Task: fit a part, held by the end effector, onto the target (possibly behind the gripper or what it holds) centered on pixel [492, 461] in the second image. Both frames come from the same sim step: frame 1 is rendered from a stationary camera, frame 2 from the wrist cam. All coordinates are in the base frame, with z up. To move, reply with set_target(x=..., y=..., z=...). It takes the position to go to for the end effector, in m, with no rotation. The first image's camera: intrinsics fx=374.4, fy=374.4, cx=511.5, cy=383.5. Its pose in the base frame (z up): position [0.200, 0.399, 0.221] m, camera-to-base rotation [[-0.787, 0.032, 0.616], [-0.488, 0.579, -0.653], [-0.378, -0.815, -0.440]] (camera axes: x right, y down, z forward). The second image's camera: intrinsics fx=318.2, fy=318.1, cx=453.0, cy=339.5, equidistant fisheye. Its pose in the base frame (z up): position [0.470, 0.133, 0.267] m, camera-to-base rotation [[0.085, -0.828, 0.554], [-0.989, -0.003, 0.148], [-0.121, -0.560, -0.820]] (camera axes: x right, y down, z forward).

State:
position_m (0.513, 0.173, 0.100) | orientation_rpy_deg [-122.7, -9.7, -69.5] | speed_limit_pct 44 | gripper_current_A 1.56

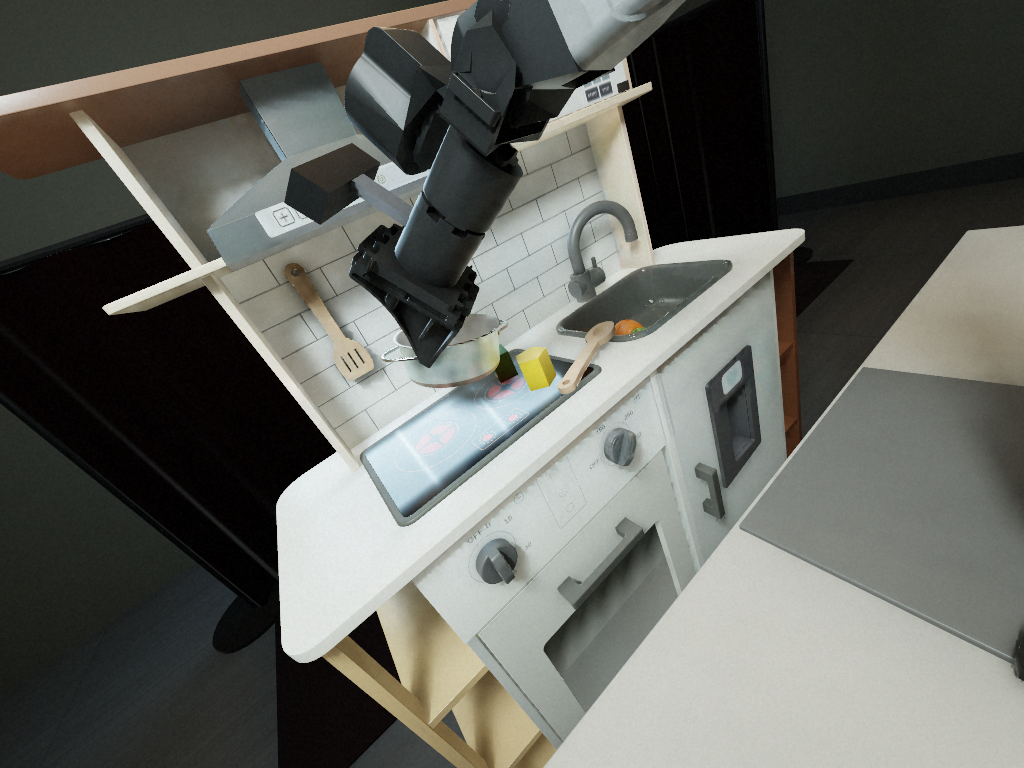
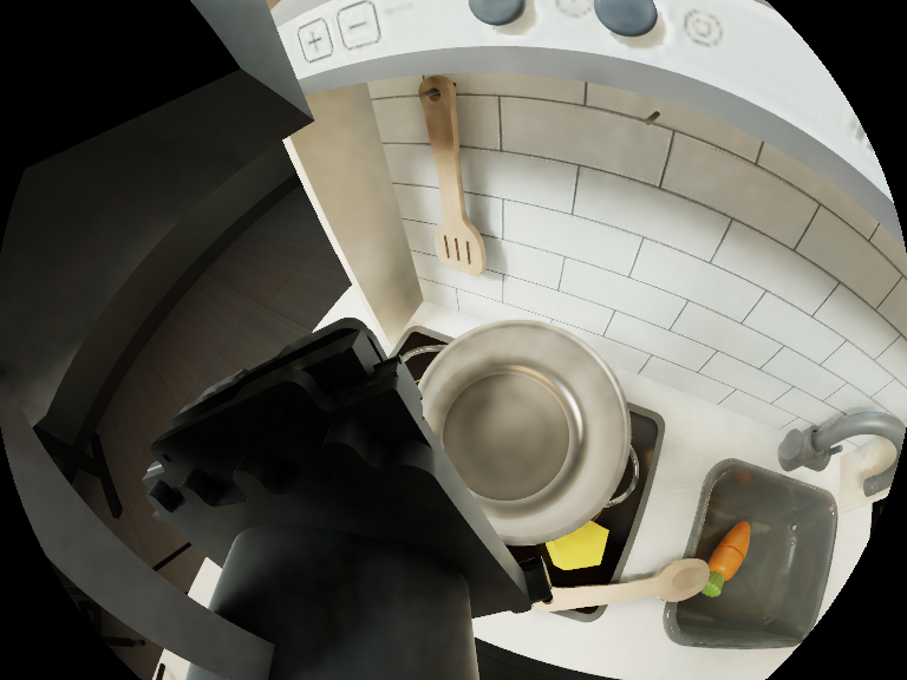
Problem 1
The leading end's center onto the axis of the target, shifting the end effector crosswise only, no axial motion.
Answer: set_target(x=0.507, y=0.184, z=0.100)

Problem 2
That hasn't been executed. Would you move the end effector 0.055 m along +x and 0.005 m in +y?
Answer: set_target(x=0.568, y=0.178, z=0.100)
